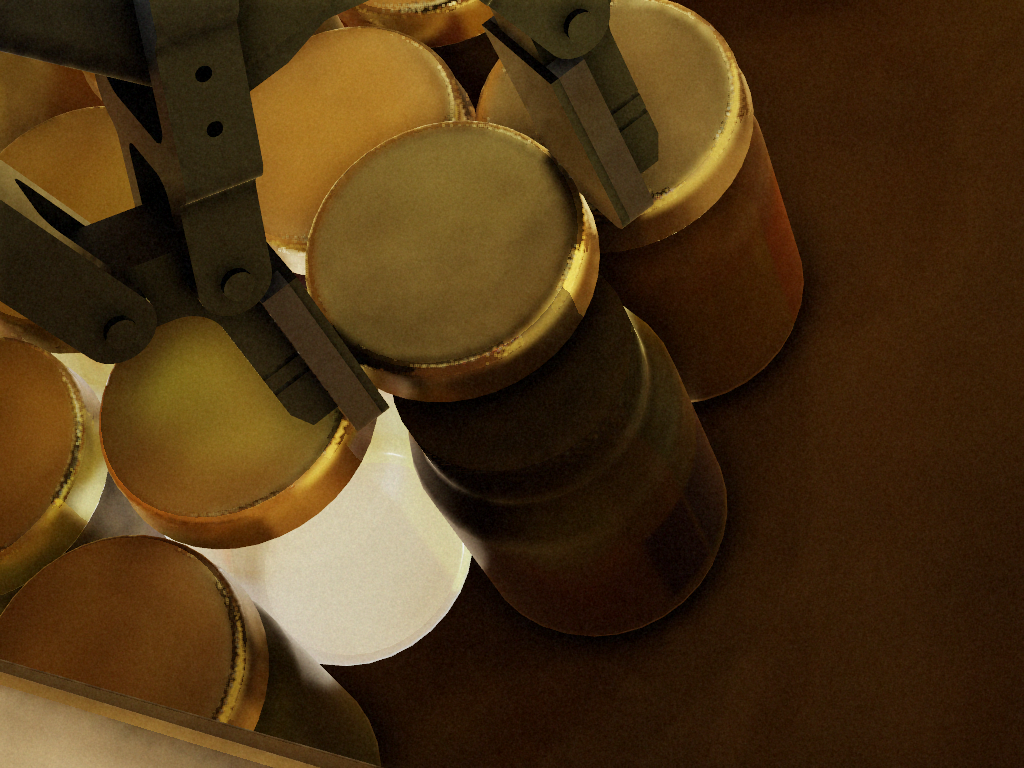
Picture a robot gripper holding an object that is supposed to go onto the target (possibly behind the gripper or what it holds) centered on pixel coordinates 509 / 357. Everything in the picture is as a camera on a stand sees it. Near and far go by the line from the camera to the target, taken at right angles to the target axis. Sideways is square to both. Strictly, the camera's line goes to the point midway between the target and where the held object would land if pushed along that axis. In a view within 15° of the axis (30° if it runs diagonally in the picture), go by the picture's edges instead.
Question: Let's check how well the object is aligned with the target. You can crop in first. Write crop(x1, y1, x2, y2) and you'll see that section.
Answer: crop(130, 30, 720, 620)
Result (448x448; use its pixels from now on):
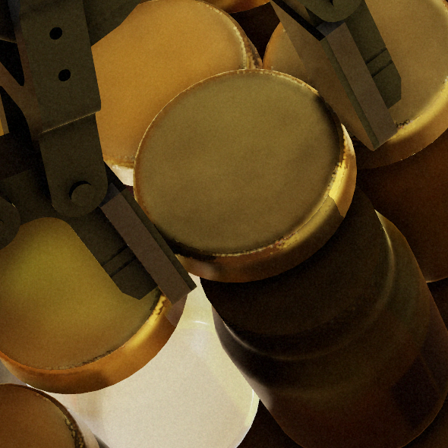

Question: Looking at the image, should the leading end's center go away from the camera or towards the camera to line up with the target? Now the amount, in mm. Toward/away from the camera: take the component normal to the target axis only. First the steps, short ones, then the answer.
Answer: Leading end at (248, 182), target at (288, 248)
Gap along the axis ≈ 5.5 mm
Pushed straight on, it lands at (254, 194)
Its miss has a component of 63.1 px away from the camera
Scale that way ≈ 3.63 px/mm
Offset = 63.1 / 3.63 = 17.4 mm
So: Towards, 17.4 mm

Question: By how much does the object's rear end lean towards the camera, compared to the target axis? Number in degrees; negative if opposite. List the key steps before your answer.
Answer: If it were straight, the object would be seen about 35° from end-on
It's seen about 32° from end-on
Its rear end leans 35 - 32 = 3° towards the camera, so its leading end points away from the camera
So: 3

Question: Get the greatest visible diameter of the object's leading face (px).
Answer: 222 px

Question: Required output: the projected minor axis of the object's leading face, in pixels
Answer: 189 px

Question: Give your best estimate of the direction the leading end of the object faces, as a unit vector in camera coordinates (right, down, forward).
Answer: [0.22, 0.42, 0.88]
